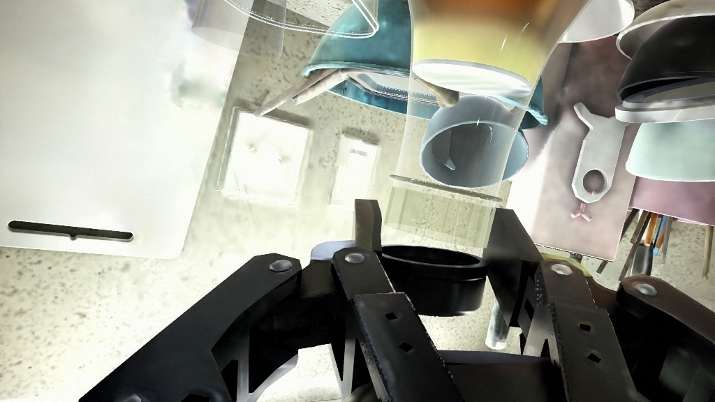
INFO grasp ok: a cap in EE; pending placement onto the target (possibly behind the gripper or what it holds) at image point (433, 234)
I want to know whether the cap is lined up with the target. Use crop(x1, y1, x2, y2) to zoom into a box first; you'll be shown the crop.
crop(350, 160, 560, 370)
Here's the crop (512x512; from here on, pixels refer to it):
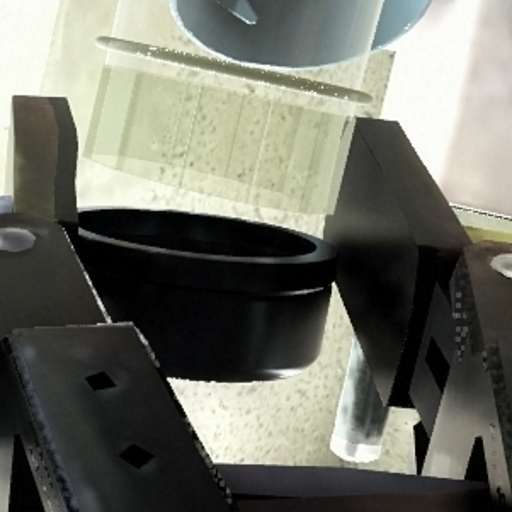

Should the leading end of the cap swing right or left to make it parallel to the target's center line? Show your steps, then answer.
Leading end at x=191, y=230
10 mm back along its center line: x=184, y=302
If it were straight, that would be at x=175, y=301
The difference has a component of 8.9 px right
At about 7.39 px/mm, that's 8.9 / 7.39 = 1.2 mm
Its rear end leans asin(1.2 / 10) = 7° that way, so its leading end points left
=> Right

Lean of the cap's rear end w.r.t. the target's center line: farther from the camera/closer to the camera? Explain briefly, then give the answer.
Leading end at x=191, y=230
10 mm back along its center line: x=184, y=302
If it were straight, that would be at x=175, y=301
The difference has a component of 0.4 px farther from the camera
At about 1.33 px/mm, that's 0.4 / 1.33 = 0.3 mm
Its rear end leans asin(0.3 / 10) = 2° that way, so its leading end points closer to the camera
=> Farther

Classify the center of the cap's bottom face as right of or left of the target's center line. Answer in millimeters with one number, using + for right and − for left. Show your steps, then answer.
Leading end at x=191, y=230, target at x=203, y=181
Gap along the axis ≈ 6.9 mm
Pushed straight on, it lands at x=203, y=182
Its miss has a component of 0.0 px left
Scale that way ≈ 7.42 px/mm
Offset = 0.0 / 7.42 = 0.0 mm
=> 0.0
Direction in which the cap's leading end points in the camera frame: [0.10, -0.99, -0.06]
